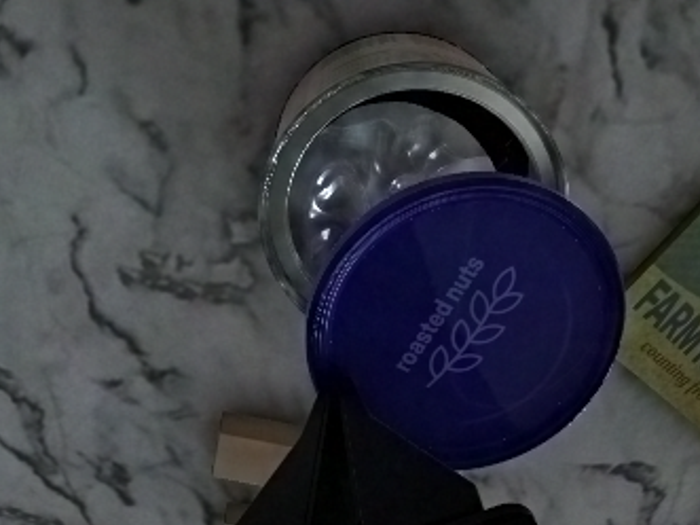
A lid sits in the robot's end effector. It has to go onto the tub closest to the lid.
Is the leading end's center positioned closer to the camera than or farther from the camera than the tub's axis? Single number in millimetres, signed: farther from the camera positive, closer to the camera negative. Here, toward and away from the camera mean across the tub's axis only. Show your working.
Leading end at (467, 328), tub at (417, 218)
Gap along the axis ≈ 13.9 mm
Pushed straight on, it lands at (459, 303)
Its miss has a component of 94.1 px farther from the camera
Scale that way ≈ 3.24 px/mm
Offset = 94.1 / 3.24 = 29.0 mm
Answer: 29.0
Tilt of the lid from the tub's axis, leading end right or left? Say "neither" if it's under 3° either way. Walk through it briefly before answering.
Leading end at (467, 328)
10 mm back along its center line: (476, 346)
If it were straight, that would be at (474, 348)
The difference has a component of 2.8 px right
At about 3.89 px/mm, that's 2.8 / 3.89 = 0.7 mm
Its rear end leans asin(0.7 / 10) = 4° that way, so its leading end points left
Answer: Left
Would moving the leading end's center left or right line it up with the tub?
Left
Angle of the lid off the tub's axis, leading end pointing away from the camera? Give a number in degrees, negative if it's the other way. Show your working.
If it were straight, the lid would be seen about 32° from end-on
It's seen about 30° from end-on
Its rear end leans 32 - 30 = 2° closer to the camera, so its leading end points farther from the camera
Answer: 2
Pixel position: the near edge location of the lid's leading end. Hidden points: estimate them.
(421, 178)
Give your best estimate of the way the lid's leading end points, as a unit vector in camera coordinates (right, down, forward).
[-0.13, -0.41, 0.90]
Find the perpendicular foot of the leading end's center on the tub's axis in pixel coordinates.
(422, 239)
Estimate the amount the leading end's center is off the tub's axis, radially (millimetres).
29.3
